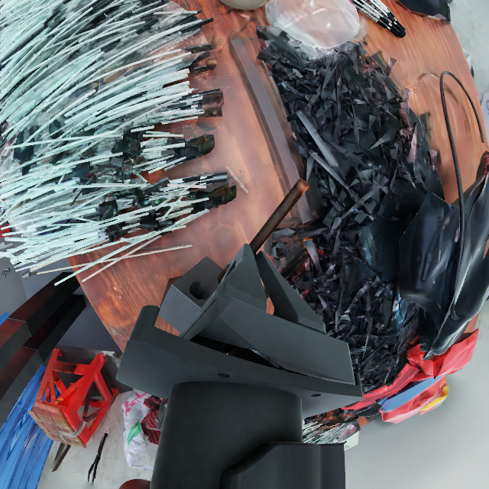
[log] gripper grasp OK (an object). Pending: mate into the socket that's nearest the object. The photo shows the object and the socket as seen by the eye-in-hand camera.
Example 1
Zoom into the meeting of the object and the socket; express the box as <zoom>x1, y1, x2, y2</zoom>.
<zoom>170, 230, 290, 350</zoom>
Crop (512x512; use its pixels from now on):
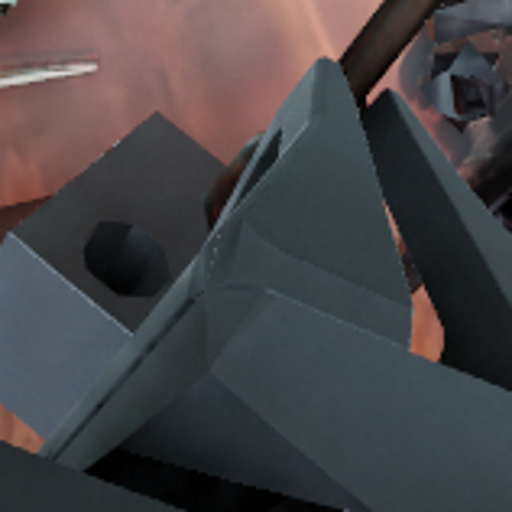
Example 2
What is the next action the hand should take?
Tilt the object's back end 6 degrees further from the camera, pivoting on its leading end. Move the object 14.5 mm to the left and 3.0 mm further from the camera. Then slide it straight in.
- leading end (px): [234, 227]
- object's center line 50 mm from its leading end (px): [372, 52]
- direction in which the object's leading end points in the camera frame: [-0.49, 0.65, 0.58]
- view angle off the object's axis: 44 degrees
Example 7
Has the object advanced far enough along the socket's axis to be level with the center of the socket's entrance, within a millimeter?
no
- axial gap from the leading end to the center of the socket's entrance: 26.2 mm
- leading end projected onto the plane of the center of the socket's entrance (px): [178, 306]
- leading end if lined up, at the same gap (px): [177, 176]
